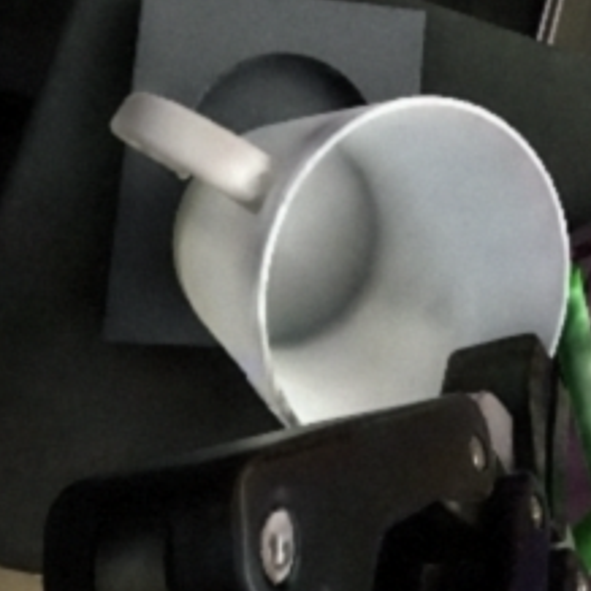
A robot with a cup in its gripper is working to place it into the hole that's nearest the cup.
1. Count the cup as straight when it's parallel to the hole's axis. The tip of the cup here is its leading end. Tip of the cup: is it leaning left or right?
Left.
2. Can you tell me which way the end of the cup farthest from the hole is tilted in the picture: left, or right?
Right
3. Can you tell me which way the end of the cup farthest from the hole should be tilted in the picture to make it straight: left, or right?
Left
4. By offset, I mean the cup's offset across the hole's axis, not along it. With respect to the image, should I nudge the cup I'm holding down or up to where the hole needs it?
up
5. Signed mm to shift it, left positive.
-3 mm
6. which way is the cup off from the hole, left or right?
left
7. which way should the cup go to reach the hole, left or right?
right
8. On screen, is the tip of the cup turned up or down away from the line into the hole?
up
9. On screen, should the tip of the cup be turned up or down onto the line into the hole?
down
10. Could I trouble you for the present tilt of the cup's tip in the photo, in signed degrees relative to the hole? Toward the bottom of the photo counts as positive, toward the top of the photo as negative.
-2°
